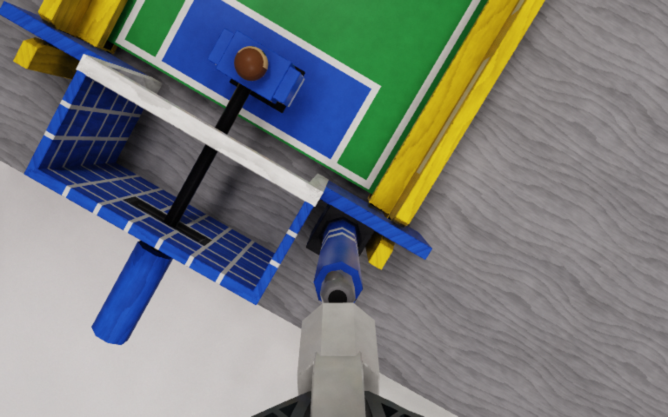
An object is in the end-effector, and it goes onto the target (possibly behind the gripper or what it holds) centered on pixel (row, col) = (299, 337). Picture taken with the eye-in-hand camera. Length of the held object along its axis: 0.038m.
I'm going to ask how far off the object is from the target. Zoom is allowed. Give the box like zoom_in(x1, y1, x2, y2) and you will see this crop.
zoom_in(240, 197, 460, 417)
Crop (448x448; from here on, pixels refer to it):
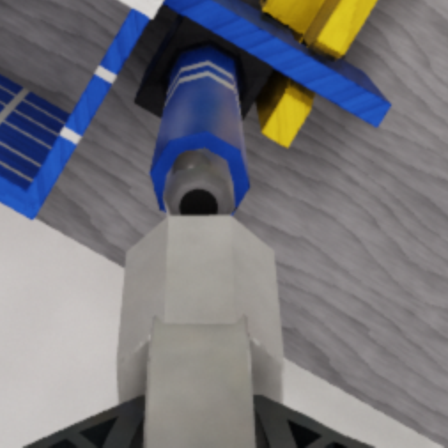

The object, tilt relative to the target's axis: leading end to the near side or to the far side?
near side

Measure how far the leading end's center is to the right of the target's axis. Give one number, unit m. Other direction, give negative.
0.0005

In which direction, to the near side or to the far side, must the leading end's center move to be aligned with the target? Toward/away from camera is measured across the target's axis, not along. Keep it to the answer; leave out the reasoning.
near side

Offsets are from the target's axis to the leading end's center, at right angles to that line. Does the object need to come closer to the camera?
Yes.
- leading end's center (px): (200, 274)
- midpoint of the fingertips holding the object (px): (201, 417)
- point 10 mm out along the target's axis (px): (197, 232)
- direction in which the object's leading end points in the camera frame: [0.01, -0.43, 0.90]
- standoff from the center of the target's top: 0.0088 m
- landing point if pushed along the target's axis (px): (201, 250)
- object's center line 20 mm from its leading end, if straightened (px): (198, 344)
